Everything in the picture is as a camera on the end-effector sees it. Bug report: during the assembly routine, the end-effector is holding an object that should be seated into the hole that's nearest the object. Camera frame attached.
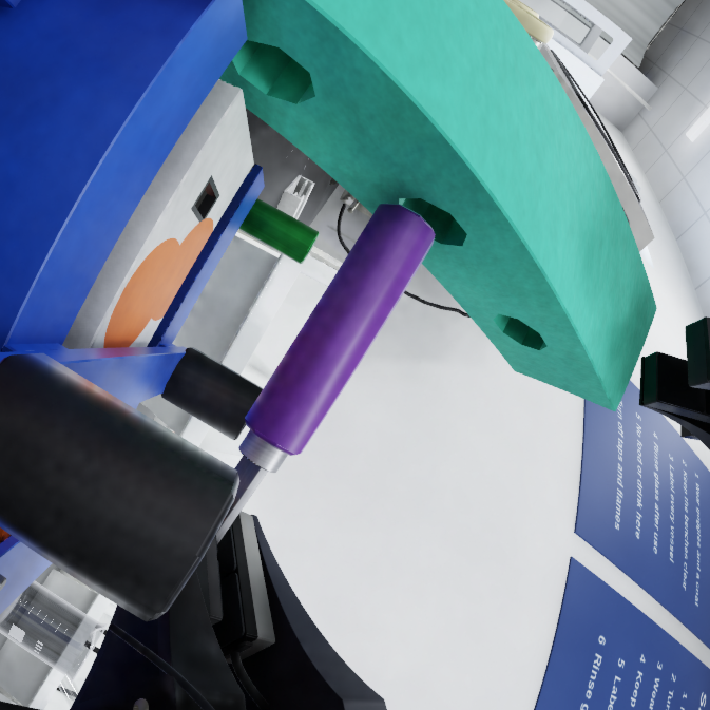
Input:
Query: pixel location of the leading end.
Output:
(409, 220)

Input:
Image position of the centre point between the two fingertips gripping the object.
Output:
(201, 510)

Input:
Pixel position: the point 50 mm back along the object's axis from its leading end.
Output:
(320, 363)

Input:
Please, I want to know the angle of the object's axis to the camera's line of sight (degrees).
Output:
68°

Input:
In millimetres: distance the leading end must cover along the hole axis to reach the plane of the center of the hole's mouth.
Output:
2.4 mm

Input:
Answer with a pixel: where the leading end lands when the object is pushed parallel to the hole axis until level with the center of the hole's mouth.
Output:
(412, 213)

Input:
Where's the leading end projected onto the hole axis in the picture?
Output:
(428, 228)

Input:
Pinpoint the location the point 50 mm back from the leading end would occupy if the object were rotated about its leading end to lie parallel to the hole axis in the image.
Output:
(325, 365)

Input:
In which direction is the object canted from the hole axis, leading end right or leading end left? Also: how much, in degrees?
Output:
right, 2°

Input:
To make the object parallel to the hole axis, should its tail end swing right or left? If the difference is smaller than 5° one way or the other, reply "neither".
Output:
neither

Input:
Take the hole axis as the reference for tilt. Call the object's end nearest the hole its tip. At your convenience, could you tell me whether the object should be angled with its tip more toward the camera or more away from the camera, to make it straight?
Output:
Away

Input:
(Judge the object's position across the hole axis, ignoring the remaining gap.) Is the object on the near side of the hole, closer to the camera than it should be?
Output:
No

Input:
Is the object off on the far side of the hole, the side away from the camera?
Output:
Yes
